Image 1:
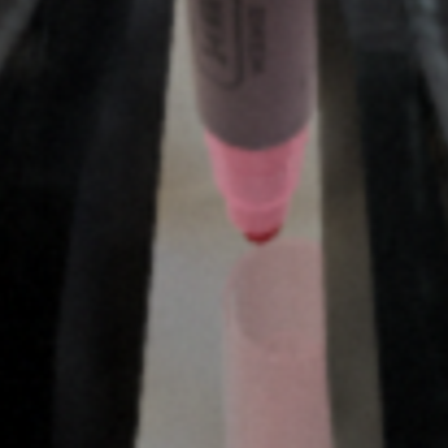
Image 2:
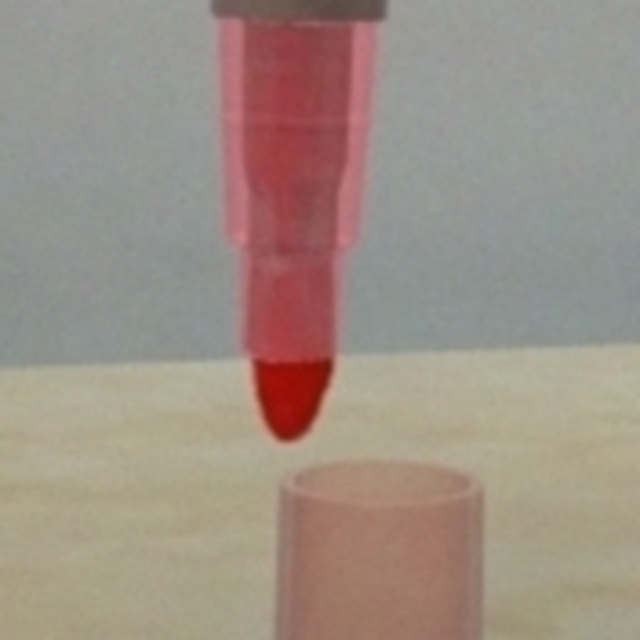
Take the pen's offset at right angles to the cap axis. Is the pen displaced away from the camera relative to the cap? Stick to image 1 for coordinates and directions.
Yes

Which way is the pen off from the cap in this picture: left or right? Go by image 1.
left

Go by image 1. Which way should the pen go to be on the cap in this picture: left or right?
right

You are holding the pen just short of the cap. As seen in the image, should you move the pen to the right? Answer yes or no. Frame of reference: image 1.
Yes
